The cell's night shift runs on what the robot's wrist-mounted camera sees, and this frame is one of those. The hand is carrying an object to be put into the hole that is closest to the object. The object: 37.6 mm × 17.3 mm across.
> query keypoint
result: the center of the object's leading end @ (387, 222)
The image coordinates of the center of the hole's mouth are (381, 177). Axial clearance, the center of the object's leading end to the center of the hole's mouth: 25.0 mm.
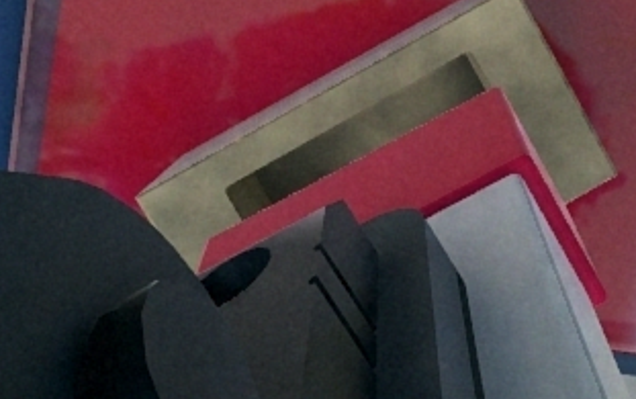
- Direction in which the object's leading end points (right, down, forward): [-0.08, -0.28, 0.96]
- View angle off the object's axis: 26°
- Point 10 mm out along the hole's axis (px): (381, 193)
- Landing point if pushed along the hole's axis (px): (386, 178)
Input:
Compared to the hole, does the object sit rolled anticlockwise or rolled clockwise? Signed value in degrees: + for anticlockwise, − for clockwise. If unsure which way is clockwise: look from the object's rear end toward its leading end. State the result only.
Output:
0
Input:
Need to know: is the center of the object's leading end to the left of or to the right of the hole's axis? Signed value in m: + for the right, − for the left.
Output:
0.0007
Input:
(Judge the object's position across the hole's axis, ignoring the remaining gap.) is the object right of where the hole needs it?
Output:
yes
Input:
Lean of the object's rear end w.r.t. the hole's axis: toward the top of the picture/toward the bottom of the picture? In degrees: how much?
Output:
Down, 12°
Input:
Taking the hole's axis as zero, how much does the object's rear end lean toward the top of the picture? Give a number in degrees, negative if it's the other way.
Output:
-12
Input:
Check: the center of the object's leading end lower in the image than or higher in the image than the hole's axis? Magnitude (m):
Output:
Lower, 0.0001 m
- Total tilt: 12°
